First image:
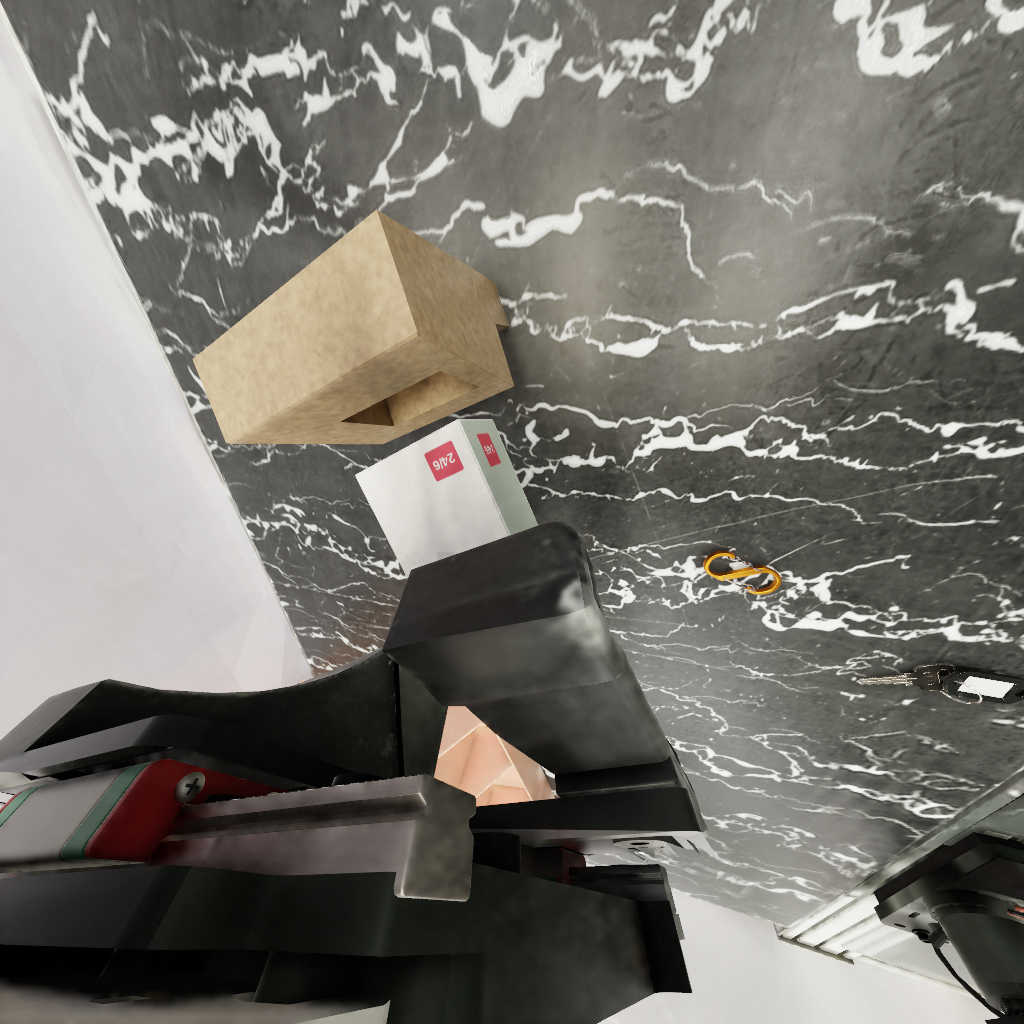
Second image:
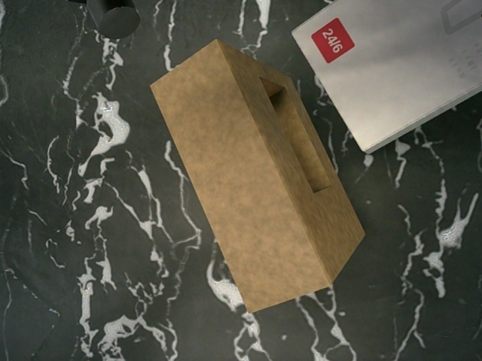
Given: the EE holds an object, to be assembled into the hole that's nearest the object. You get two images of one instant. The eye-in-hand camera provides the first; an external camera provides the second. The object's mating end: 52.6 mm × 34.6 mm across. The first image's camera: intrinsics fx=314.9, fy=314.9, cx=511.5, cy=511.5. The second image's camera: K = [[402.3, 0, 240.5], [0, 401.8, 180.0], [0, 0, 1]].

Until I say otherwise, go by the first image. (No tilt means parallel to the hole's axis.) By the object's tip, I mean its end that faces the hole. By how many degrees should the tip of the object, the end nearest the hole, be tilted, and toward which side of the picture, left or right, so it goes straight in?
7° to the right

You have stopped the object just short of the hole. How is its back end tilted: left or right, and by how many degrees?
Right, 7°

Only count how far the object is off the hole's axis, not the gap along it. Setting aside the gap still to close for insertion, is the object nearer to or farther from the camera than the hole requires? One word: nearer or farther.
nearer
